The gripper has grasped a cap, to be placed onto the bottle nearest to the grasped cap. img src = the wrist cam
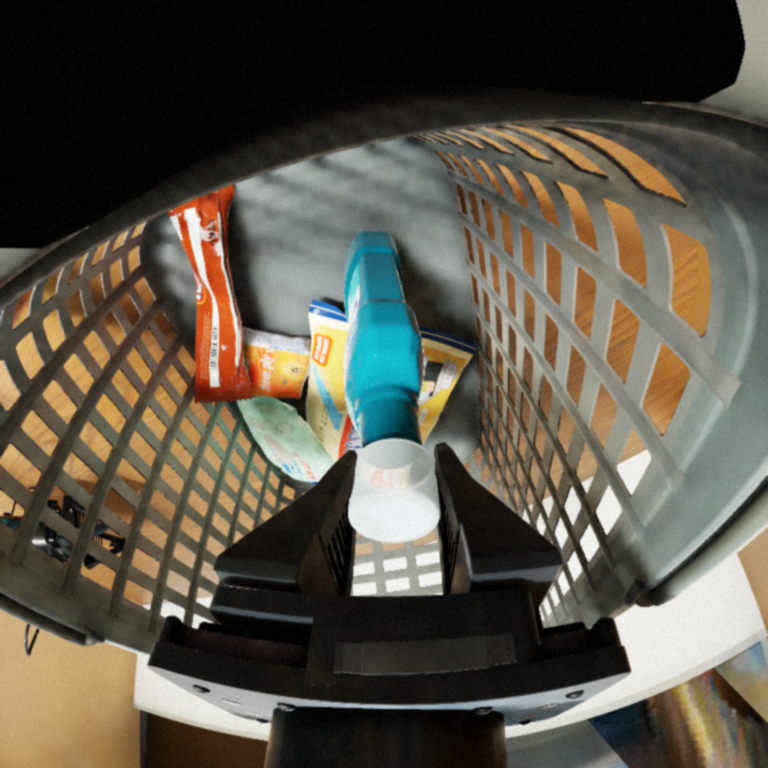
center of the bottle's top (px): [392, 453]
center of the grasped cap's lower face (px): [394, 466]
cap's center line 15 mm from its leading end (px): [394, 495]
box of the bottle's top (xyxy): [361, 434, 422, 471]
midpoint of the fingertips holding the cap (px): [394, 457]
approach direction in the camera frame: [-0.08, -0.68, 0.73]
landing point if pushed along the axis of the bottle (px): [392, 453]
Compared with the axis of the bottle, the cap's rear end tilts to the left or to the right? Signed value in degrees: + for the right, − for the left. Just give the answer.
-5.0
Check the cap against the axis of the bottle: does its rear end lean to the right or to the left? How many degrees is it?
5.0° left
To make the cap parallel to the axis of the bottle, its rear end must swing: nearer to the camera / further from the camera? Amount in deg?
7.3° further
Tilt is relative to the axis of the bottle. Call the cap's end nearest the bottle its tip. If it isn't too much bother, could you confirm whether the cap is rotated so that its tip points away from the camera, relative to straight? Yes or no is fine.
Yes
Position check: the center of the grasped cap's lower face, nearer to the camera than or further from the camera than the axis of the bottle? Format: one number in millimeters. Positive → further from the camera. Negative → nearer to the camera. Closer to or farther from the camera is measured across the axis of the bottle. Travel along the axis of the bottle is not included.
0.0
